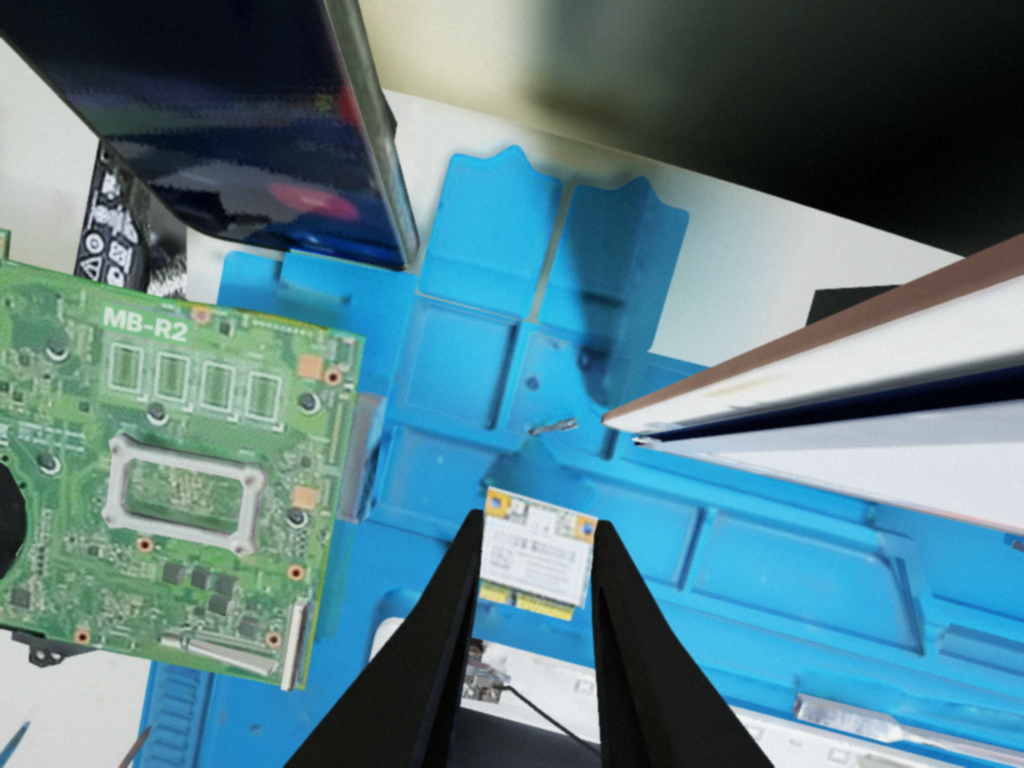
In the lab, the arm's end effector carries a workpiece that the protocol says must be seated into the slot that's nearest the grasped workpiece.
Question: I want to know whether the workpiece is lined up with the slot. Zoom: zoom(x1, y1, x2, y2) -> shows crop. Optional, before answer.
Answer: zoom(240, 190, 790, 740)
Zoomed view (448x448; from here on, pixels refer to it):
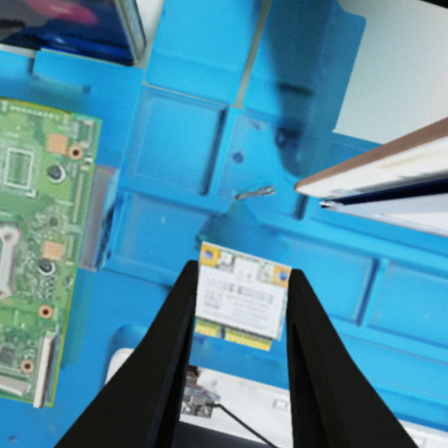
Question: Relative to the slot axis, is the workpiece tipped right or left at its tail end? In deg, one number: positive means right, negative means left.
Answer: 0
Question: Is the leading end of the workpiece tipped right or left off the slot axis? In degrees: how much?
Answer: 0°
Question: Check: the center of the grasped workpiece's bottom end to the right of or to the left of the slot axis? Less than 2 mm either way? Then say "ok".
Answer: ok
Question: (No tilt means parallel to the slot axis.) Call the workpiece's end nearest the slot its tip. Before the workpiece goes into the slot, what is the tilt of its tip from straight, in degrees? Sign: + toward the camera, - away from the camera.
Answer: -5°
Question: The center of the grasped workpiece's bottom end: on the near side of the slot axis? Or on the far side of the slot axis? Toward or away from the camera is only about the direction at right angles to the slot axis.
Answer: far side
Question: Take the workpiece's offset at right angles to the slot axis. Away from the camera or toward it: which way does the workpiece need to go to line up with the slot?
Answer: toward
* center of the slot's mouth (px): (241, 258)
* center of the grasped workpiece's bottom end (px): (239, 293)
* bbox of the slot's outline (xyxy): [110, 191, 378, 325]
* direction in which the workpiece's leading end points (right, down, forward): [0.05, 0.02, 1.00]
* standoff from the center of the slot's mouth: 27.0 mm
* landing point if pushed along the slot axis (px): (239, 262)
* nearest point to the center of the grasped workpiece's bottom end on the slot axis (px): (242, 288)
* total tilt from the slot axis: 5°
